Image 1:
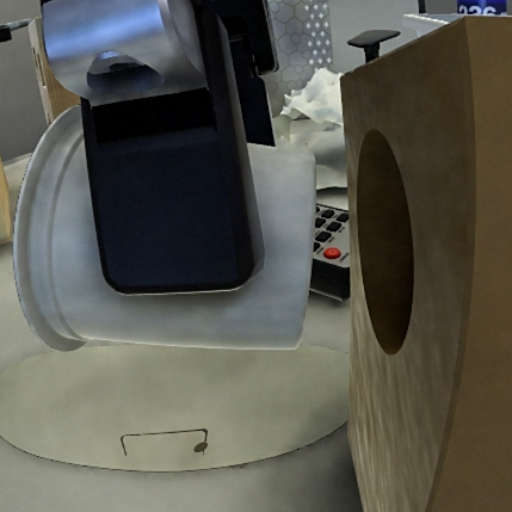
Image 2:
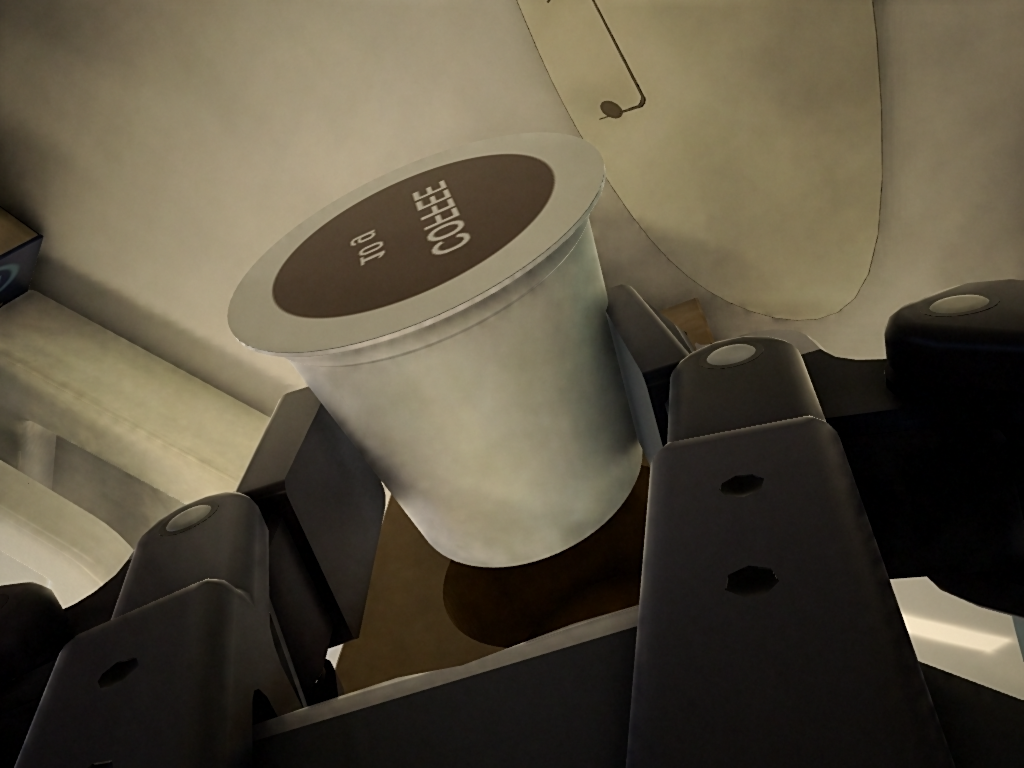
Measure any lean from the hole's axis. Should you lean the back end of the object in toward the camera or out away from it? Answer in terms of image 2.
away
